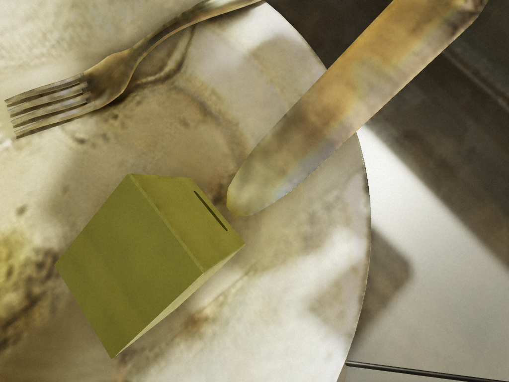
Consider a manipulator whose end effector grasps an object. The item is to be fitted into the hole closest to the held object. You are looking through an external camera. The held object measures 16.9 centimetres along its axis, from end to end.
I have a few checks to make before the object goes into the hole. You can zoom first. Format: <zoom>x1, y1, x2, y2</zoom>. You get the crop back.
<zoom>140, 70, 420, 350</zoom>
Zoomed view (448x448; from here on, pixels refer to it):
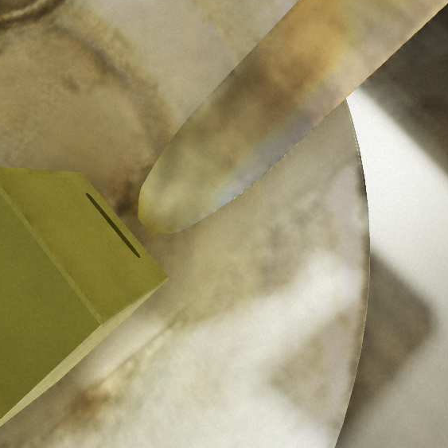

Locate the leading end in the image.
(144, 224)

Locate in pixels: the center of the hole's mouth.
(112, 224)

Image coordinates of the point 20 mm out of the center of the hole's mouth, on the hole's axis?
(175, 160)

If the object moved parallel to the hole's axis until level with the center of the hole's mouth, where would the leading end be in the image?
(121, 247)

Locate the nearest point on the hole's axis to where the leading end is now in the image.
(133, 202)

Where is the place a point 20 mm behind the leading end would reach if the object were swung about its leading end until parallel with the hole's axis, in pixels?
(214, 154)

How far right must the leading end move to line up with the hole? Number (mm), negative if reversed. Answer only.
-5

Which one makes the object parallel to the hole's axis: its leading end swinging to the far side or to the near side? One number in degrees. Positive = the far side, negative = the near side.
-1

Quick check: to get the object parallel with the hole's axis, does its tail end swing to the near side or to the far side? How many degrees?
1 degree to the far side

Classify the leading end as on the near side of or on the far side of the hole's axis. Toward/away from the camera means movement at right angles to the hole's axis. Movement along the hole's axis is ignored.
Near side

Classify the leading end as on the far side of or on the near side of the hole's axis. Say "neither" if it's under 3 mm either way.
Near side

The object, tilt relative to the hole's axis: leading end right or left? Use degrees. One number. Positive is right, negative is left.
-1
